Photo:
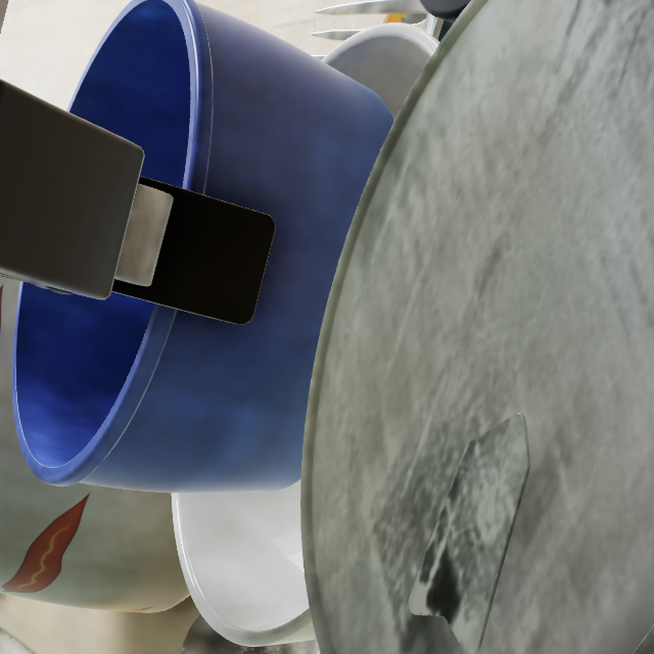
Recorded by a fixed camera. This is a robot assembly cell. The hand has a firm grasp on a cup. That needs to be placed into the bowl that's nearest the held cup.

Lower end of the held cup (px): [307, 287]
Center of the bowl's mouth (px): [307, 327]
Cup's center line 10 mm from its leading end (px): [267, 277]
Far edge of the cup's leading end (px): [234, 270]
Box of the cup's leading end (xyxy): [220, 85, 409, 493]
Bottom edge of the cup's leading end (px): [256, 490]
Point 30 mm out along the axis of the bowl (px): [186, 296]
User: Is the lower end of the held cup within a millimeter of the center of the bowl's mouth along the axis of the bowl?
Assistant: No
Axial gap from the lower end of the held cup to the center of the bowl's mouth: 4.9 mm
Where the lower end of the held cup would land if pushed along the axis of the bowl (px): [326, 293]
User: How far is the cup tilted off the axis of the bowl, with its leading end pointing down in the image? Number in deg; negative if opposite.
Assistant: -1
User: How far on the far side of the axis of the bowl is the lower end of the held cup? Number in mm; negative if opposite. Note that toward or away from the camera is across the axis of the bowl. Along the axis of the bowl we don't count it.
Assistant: -5.6
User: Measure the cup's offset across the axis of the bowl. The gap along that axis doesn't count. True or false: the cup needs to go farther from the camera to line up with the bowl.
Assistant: True
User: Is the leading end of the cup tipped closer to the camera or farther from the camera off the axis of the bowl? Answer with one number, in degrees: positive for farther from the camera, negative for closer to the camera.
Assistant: 0
